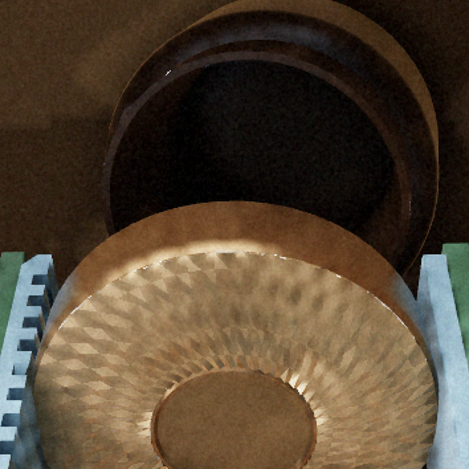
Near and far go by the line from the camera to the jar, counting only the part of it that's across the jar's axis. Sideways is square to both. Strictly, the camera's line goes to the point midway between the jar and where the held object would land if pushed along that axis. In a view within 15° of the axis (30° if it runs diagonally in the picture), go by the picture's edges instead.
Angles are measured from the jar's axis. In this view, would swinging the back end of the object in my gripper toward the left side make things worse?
No
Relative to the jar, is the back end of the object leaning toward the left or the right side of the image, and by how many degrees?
Toward the right side, 13 degrees
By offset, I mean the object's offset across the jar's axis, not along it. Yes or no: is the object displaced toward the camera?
No
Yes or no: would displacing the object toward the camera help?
Yes
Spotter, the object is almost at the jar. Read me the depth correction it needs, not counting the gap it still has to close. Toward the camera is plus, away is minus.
+18 mm
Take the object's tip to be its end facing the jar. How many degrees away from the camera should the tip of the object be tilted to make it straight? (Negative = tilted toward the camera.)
6°
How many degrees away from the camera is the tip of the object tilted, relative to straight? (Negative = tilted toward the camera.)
-6°
